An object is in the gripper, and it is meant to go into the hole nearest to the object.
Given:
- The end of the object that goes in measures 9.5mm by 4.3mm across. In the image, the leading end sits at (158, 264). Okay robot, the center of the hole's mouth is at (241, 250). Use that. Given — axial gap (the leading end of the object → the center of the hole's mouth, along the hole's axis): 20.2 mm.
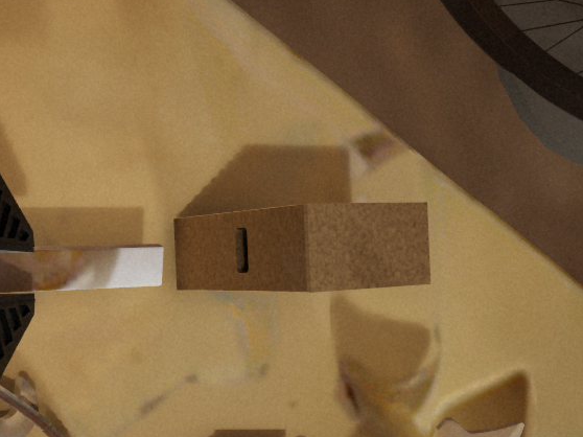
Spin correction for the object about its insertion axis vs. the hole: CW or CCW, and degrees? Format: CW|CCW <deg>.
CCW 11
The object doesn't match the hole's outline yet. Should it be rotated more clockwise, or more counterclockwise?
It should be rotated more counterclockwise.
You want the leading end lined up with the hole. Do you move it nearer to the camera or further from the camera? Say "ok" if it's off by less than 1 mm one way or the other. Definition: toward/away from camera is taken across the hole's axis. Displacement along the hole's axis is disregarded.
Nearer
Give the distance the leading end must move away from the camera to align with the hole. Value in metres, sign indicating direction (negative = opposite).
-0.0029
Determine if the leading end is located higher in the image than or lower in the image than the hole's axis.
Lower
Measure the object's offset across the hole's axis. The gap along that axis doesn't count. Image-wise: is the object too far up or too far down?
Too far down
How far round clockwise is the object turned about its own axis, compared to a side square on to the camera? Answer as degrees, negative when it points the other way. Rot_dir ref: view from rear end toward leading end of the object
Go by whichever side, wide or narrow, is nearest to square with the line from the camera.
11
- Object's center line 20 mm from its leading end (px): (73, 268)
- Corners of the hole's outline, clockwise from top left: (235, 228), (246, 227), (248, 272), (237, 272)
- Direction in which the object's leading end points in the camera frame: [0.81, -0.03, 0.58]
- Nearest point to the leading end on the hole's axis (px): (163, 253)
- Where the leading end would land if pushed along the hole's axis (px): (236, 261)
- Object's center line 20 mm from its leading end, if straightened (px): (74, 268)
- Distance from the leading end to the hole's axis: 0.0039 m
